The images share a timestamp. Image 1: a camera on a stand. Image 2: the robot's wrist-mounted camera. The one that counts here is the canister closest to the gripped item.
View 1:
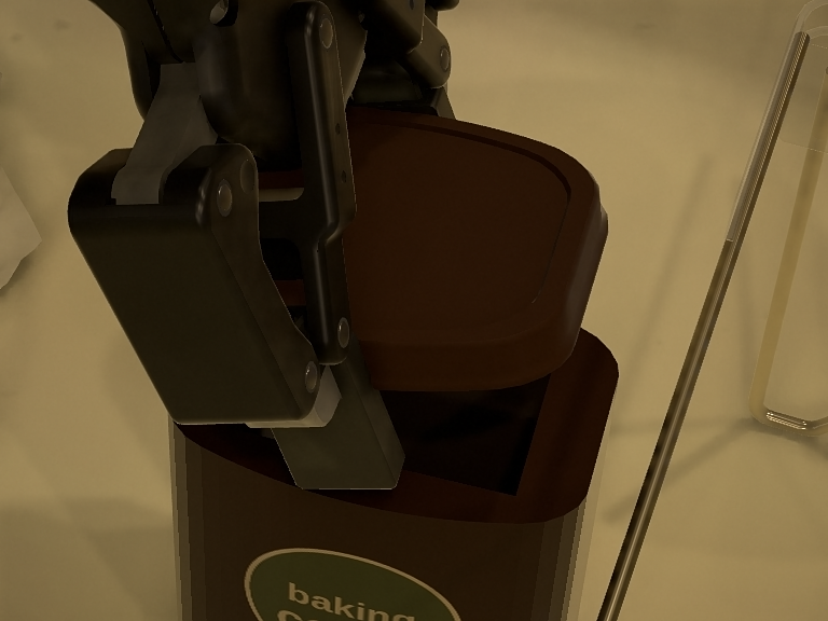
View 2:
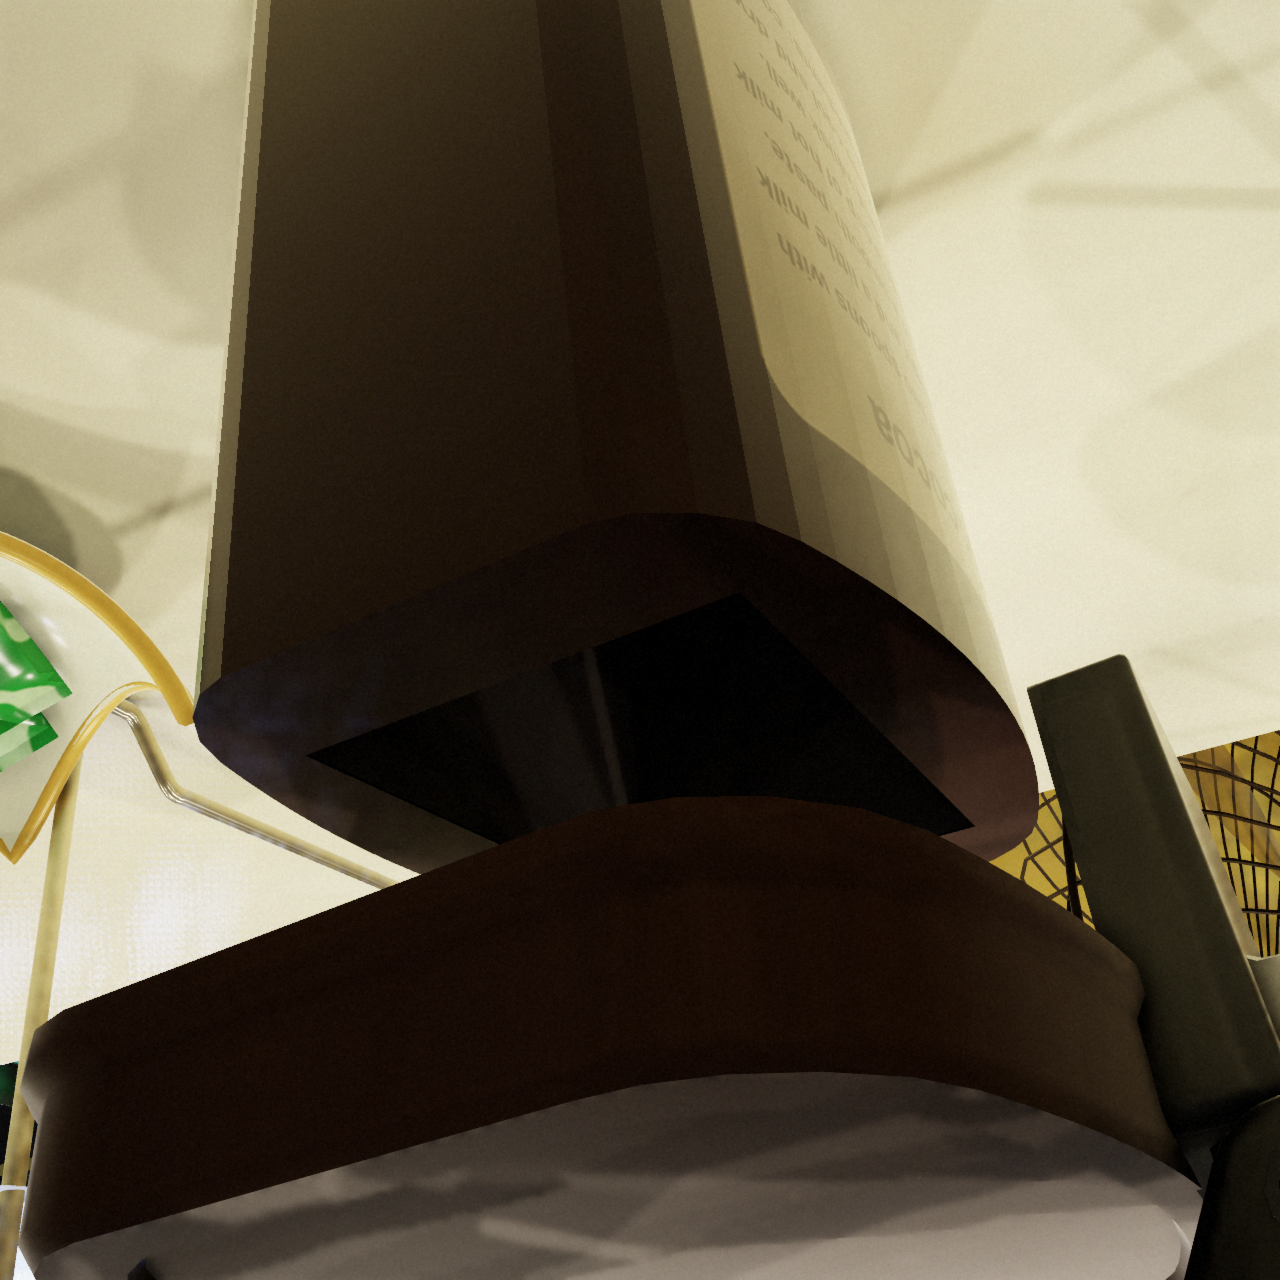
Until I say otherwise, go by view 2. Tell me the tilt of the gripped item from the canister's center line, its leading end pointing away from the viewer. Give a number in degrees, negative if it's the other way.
8.2
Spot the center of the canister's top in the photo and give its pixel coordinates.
(685,795)
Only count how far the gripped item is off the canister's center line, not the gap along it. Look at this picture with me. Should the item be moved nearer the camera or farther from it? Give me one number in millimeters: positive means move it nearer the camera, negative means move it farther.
-10.9 mm
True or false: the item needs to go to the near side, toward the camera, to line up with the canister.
False
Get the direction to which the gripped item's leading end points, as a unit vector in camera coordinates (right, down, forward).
[-0.09, -0.78, 0.62]
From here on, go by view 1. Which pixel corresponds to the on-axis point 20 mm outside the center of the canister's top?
(398,326)
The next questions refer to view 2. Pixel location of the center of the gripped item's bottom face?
(724,1125)
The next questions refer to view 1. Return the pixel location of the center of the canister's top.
(395,385)
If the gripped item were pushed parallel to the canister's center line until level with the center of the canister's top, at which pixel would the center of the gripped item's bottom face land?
(355,360)
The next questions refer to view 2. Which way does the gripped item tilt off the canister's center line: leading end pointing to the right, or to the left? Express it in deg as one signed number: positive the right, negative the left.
0.2
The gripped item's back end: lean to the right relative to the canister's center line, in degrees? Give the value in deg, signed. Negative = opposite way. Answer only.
-0.2
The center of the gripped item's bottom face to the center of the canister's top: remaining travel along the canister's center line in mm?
32.9 mm
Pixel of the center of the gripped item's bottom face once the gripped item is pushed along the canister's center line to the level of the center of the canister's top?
(676,750)
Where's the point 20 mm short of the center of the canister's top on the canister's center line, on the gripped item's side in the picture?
(711,995)
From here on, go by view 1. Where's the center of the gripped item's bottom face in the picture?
(359,261)
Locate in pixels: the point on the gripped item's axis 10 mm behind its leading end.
(355,226)
